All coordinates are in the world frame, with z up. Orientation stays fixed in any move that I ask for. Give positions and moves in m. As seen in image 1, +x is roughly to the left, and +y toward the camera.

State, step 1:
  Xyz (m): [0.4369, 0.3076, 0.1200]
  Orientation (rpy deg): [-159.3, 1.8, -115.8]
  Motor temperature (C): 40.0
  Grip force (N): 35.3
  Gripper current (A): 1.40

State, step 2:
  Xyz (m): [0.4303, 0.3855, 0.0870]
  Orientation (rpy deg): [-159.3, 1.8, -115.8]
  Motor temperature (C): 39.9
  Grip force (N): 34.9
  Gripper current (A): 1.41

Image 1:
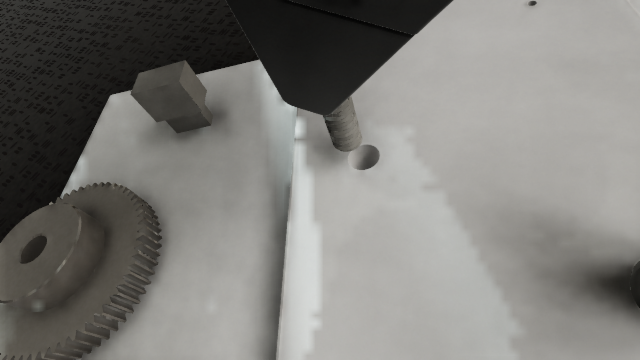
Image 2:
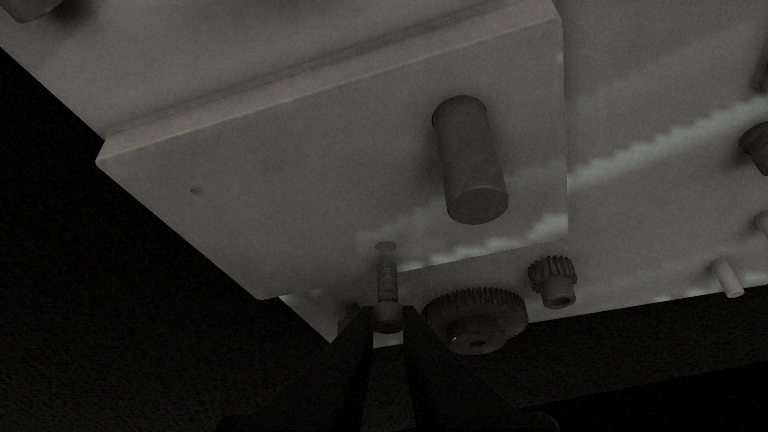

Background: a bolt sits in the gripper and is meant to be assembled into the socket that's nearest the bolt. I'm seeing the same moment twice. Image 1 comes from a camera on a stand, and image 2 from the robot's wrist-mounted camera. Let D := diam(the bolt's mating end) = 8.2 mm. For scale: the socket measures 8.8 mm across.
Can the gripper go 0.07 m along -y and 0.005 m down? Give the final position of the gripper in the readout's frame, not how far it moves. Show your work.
Now at [0.4303, 0.3855, 0.0870]
Move by [0.0000, -0.0700, -0.0050]
x: 0.4303 + 0.0000 = 0.4303
y: 0.3855 - 0.0700 = 0.3155
z: 0.0870 - 0.0050 = 0.0820
Final answer: [0.4303, 0.3155, 0.0820]
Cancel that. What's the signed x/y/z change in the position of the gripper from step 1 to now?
[-0.0066, 0.0779, -0.0330]
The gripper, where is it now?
[0.4303, 0.3855, 0.0870]
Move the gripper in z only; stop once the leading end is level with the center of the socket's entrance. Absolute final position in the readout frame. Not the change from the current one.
[0.4303, 0.3855, 0.0799]
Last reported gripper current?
1.41 A
